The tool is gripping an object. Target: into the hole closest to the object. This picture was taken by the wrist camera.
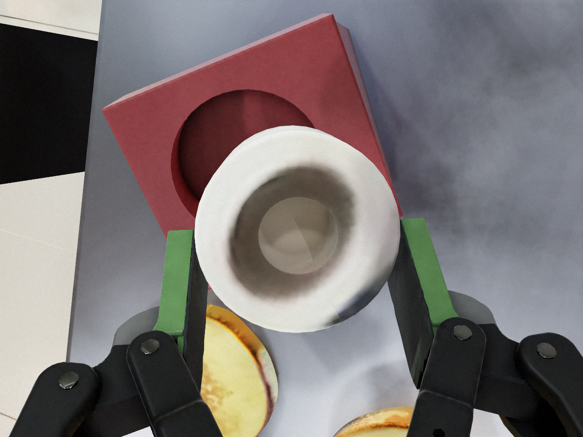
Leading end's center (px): (291, 207)
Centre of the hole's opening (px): (248, 167)
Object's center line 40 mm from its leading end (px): (297, 231)
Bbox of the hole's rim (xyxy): [171, 89, 325, 239]
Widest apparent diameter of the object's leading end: 162 px
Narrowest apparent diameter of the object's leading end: 158 px
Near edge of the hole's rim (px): (245, 89)
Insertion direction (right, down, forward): [-0.04, -0.33, 0.94]
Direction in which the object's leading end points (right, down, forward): [-0.04, -0.19, 0.98]

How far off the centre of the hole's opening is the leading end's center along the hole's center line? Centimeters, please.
Unclear from nearly end-on: probably 2.3 to 4.8 cm. A look from the side would settle it.
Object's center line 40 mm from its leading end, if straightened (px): (297, 249)

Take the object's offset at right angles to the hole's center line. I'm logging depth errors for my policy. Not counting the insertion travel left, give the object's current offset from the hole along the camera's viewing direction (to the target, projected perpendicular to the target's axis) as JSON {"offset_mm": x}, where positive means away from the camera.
{"offset_mm": 8}

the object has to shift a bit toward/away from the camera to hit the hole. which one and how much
toward, 8 mm

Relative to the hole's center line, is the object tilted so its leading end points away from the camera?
Yes
